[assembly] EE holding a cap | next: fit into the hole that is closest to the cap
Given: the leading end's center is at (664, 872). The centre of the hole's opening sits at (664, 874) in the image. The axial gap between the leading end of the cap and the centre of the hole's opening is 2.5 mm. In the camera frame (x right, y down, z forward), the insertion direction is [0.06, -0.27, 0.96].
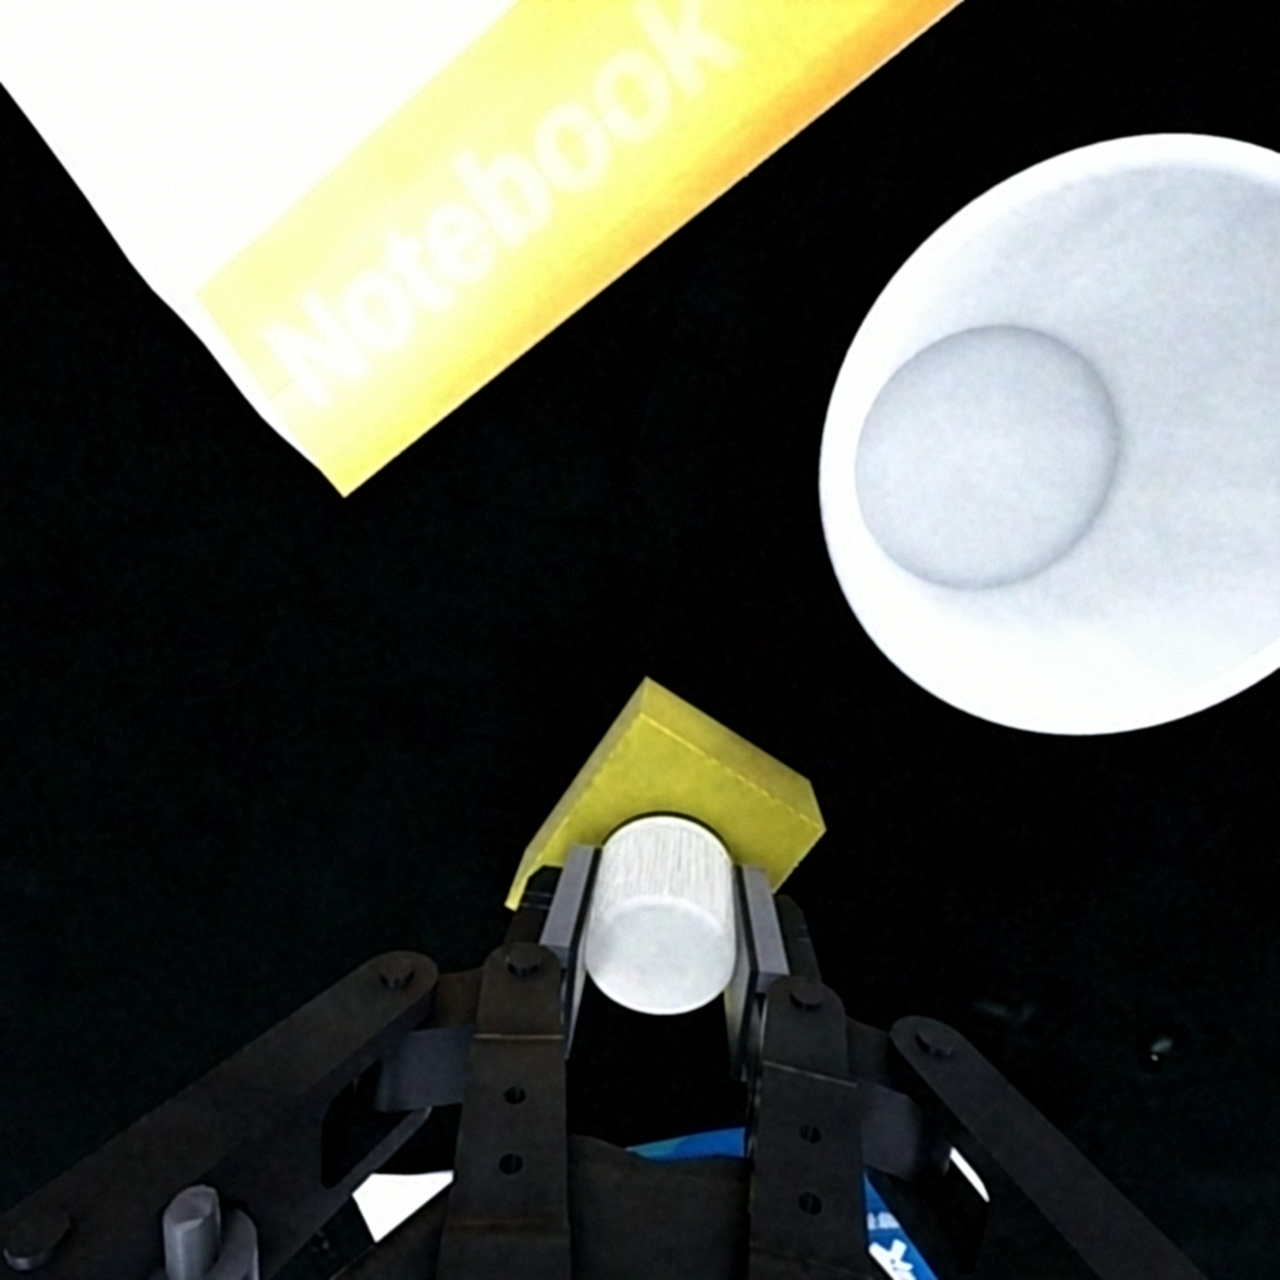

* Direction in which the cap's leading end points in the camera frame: [0.07, -0.37, 0.92]
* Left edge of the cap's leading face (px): (598, 867)
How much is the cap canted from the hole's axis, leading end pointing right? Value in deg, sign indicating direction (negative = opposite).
1
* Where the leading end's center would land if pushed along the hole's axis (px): (664, 866)
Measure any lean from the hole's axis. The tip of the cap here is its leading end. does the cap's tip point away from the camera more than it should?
no
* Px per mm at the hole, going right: 4.5
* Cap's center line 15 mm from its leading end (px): (661, 921)
